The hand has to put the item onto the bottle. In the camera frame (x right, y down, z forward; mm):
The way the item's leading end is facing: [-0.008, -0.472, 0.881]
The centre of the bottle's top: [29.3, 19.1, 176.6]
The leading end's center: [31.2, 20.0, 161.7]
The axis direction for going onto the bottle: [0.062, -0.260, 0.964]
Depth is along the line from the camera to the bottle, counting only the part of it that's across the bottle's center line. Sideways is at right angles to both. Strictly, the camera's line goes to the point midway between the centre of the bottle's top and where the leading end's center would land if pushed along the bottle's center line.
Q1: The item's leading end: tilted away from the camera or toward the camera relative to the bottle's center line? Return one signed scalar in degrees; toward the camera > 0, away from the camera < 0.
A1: +14
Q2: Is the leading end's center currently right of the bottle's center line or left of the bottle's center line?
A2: right
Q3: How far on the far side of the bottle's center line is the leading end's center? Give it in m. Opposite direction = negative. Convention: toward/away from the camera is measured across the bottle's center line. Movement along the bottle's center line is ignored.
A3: -0.002
